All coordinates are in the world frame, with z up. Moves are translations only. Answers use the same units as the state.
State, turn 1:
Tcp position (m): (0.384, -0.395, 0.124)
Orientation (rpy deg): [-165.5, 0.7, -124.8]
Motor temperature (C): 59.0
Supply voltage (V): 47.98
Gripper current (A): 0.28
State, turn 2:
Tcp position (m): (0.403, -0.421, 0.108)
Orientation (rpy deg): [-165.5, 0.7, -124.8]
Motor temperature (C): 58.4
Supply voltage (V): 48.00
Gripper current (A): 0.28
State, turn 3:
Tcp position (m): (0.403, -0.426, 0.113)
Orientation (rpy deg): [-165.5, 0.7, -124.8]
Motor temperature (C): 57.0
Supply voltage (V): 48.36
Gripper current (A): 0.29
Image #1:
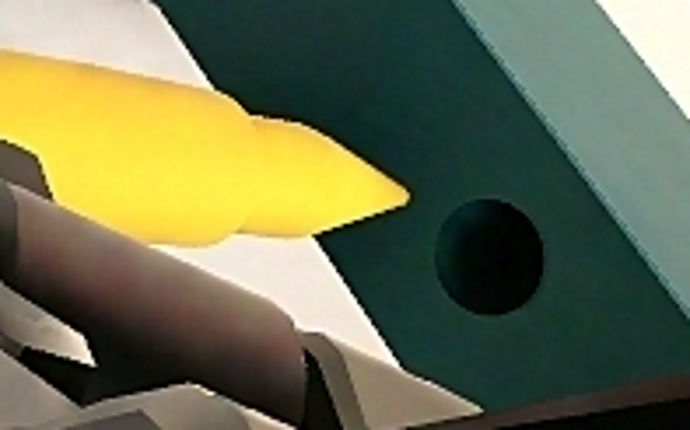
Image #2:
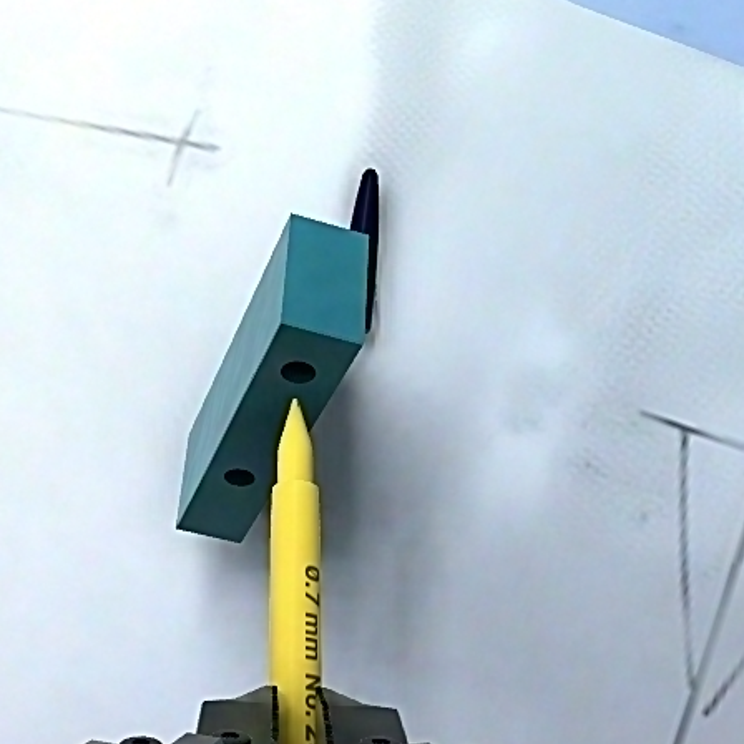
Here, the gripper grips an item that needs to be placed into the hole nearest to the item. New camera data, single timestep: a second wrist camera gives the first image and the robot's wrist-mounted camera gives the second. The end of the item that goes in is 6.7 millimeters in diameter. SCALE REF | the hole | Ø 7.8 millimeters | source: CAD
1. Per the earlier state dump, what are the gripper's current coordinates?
(0.403, -0.426, 0.113)
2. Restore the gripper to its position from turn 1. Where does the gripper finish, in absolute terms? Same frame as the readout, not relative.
(0.384, -0.395, 0.124)
